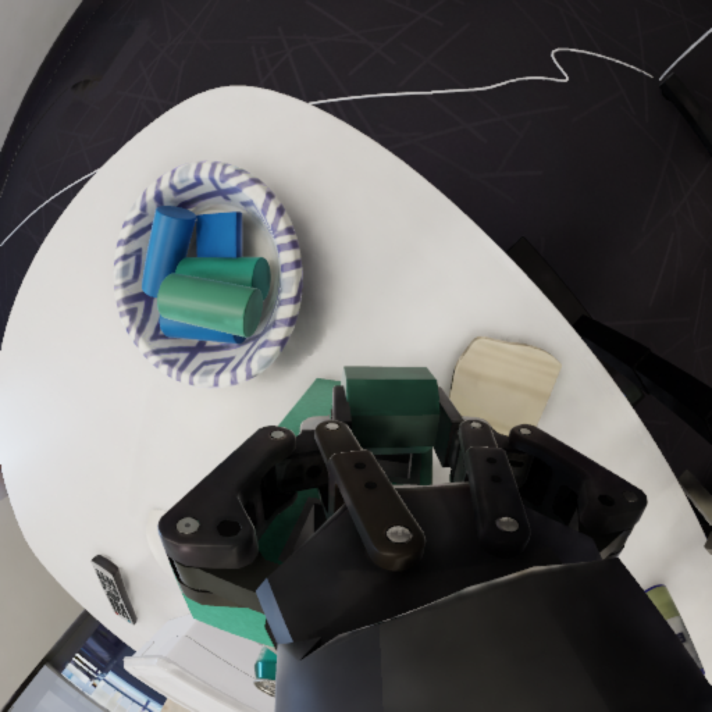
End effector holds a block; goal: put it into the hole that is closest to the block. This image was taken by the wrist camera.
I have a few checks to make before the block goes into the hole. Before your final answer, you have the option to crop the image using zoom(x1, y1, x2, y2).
zoom(280, 300, 510, 530)
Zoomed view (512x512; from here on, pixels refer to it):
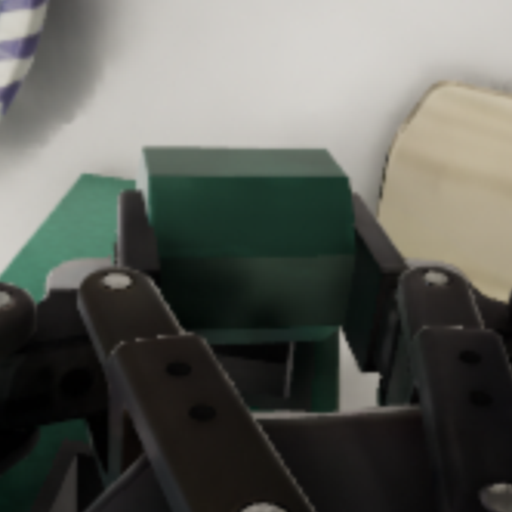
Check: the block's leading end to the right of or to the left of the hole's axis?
Right
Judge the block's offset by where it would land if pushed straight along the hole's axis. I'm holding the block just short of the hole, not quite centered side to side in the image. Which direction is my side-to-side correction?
Leftward.
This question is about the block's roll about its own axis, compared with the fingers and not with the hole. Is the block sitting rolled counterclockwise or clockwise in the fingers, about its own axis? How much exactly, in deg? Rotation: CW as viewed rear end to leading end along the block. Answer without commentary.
Counterclockwise, 2.0 degrees
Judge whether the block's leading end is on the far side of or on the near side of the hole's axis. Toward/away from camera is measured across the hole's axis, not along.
Far side
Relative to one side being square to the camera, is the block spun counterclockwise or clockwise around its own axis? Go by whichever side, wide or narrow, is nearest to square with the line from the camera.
Counterclockwise
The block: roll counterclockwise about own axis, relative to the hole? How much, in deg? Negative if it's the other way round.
16.7
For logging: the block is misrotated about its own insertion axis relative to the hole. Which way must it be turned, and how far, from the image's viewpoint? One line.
clockwise 16.7 degrees
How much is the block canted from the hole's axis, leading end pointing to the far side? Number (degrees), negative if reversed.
0.7
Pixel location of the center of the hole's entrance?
(199, 330)
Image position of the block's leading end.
(228, 323)
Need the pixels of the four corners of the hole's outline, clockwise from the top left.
(127, 273), (298, 298), (288, 398), (80, 364)
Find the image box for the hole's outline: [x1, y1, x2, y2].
[80, 273, 298, 398]
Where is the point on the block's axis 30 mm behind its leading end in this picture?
(240, 198)
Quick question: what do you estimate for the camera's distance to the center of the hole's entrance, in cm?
17.8 cm
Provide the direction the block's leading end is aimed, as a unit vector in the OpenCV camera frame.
[-0.05, 0.95, 0.32]
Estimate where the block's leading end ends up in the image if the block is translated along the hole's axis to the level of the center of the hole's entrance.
(227, 328)
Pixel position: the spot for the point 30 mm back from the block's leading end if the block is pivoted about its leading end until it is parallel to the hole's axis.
(242, 198)
